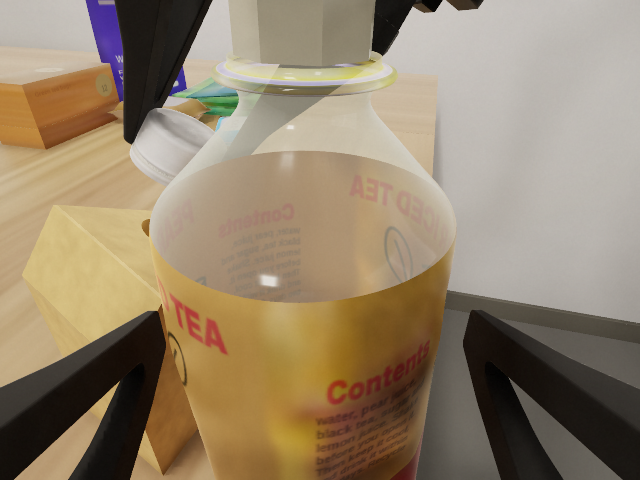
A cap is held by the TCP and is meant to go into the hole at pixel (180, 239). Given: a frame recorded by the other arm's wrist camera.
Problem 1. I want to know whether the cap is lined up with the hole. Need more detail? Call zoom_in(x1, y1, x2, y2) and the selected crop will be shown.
zoom_in(0, 10, 350, 360)
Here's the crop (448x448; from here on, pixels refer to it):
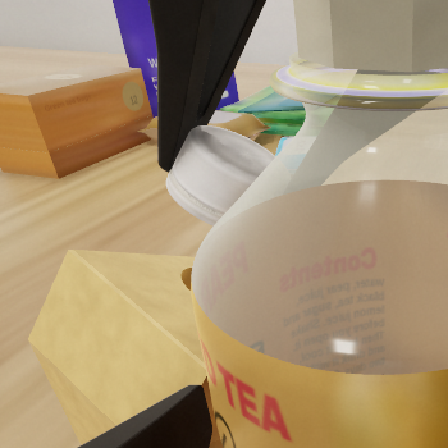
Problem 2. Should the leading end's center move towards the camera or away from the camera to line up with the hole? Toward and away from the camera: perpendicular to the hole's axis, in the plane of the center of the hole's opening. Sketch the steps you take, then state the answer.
Leading end at (221, 202), hole at (230, 293)
Gap along the axis ≈ 31.7 mm
Pushed straight in, it lands at (173, 295)
Its miss has a component of 24.9 px towards the camera
Scale that way ≈ 1.22 px/mm
Offset = 24.9 / 1.22 = 20.4 mm
=> Away
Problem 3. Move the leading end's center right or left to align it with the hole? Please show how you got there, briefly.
Leading end at (221, 202), hole at (230, 293)
Gap along the axis ≈ 31.7 mm
Pushed straight in, it lands at (173, 295)
Its miss has a component of 49.6 px left
Scale that way ≈ 3.34 px/mm
Offset = 49.6 / 3.34 = 14.9 mm
=> Right
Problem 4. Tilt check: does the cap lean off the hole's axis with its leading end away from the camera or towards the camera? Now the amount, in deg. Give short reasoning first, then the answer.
If it were straight, the cap would be seen about 77° from end-on
It's seen about 64° from end-on
Its tail end leans 77 - 64 = 13° towards the camera, so its leading end points away from the camera
=> Away, 13°
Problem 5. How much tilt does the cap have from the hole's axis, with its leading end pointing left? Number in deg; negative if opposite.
-1
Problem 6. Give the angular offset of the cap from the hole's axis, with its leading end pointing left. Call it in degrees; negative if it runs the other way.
-1
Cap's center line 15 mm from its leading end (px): (242, 157)
